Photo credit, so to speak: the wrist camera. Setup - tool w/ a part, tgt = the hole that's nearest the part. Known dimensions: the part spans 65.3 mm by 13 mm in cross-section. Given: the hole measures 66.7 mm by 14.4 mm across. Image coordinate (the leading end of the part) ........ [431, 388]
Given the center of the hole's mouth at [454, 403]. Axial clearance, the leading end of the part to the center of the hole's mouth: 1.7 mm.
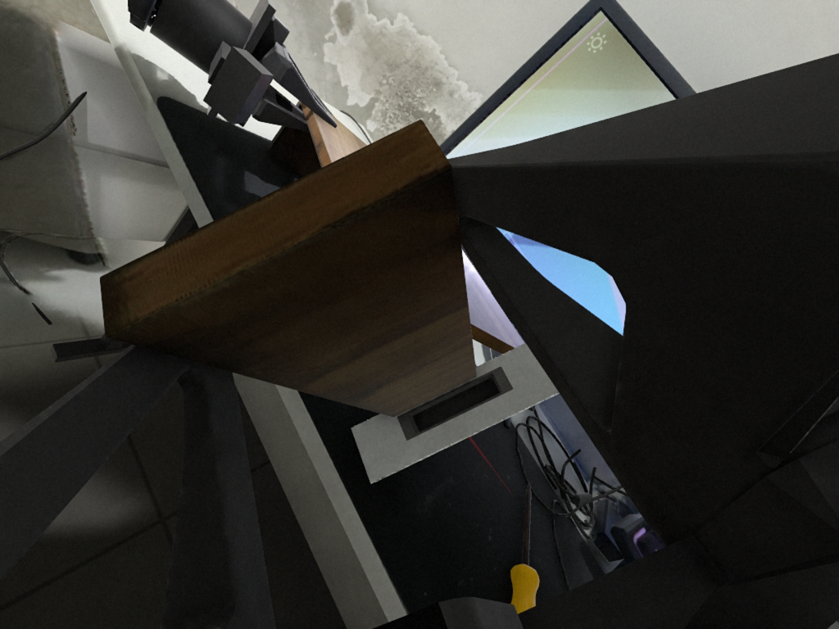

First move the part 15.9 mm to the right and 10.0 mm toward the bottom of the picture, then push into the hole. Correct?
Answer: Yes. It's already straight, so go ahead.
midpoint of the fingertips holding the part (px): [318, 259]
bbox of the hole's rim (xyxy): [407, 372, 502, 433]
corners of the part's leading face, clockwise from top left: [386, 400], [468, 360], [477, 376], [393, 417]
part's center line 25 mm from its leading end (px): [426, 383]
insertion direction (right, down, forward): [0.17, 0.32, 0.93]
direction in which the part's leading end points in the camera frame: [0.17, 0.33, 0.93]
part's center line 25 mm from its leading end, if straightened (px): [426, 383]
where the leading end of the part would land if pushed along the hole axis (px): [431, 389]
